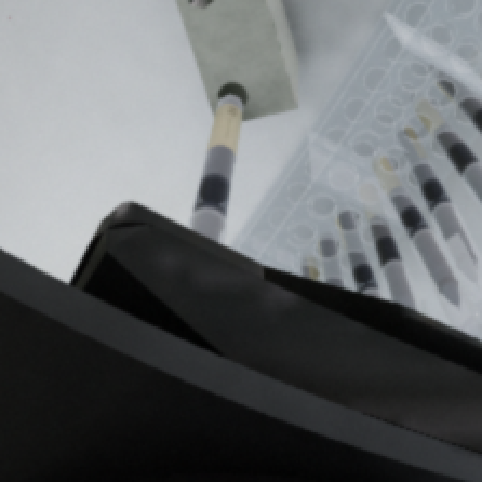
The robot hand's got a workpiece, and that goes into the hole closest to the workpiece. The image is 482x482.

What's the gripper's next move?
Swing the workpiece's rear end 2.3° to the left, pivoting on its leading end. Shift the workpiece 2.3 mm nearer to the camera. Then slide it straight in.
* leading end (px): (231, 103)
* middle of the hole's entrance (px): (232, 96)
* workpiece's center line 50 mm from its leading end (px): (218, 168)
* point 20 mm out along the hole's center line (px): (227, 116)
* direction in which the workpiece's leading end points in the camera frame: [0.13, -0.42, 0.90]
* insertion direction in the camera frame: [0.16, -0.38, 0.91]
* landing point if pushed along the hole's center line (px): (231, 101)
